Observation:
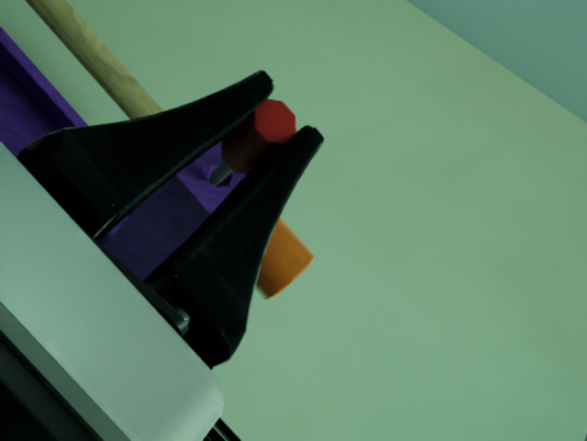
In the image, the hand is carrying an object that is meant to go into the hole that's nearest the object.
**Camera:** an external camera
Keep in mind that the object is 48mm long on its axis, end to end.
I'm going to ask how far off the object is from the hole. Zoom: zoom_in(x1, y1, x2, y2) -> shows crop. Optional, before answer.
zoom_in(170, 130, 270, 230)
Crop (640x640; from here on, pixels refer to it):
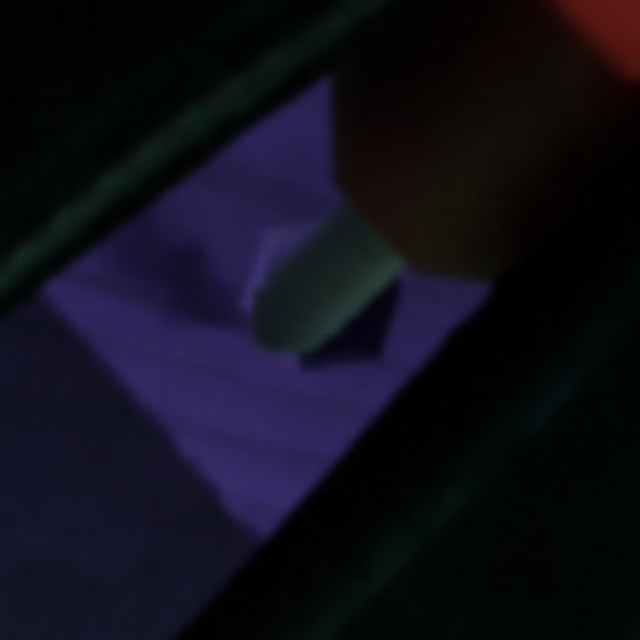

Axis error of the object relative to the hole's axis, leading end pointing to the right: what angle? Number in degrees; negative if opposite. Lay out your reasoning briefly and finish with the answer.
Leading end at (271, 333)
30 mm back along its center line: (511, 102)
If it were straight, that would be at (464, 142)
The difference has a component of 47.4 px to the right
At about 22.0 px/mm, that's 47.4 / 22.0 = 2.2 mm
Its tail end leans asin(2.2 / 30) = 4° that way, so its leading end points to the left
So: -4

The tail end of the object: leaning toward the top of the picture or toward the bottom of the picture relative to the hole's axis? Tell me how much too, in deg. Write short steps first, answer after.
Leading end at (271, 333)
30 mm back along its center line: (511, 102)
If it were straight, that would be at (464, 142)
The difference has a component of 46.6 px toward the top of the picture
At about 21.74 px/mm, that's 46.6 / 21.74 = 2.1 mm
Its tail end leans asin(2.1 / 30) = 4° that way, so its leading end points toward the bottom of the picture
So: Up, 4°

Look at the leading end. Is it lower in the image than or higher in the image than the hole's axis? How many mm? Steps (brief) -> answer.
Leading end at (271, 333), hole at (323, 293)
Gap along the axis ≈ 1.9 mm
Pushed straight in, it lands at (260, 344)
Its miss has a component of 57.7 px toward the bottom of the picture
Scale that way ≈ 19.78 px/mm
Offset = 57.7 / 19.78 = 2.9 mm
So: Lower, 2.9 mm

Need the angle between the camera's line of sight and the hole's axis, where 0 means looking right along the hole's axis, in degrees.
24°

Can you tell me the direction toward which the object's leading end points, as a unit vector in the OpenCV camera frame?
[-0.42, 0.30, 0.85]
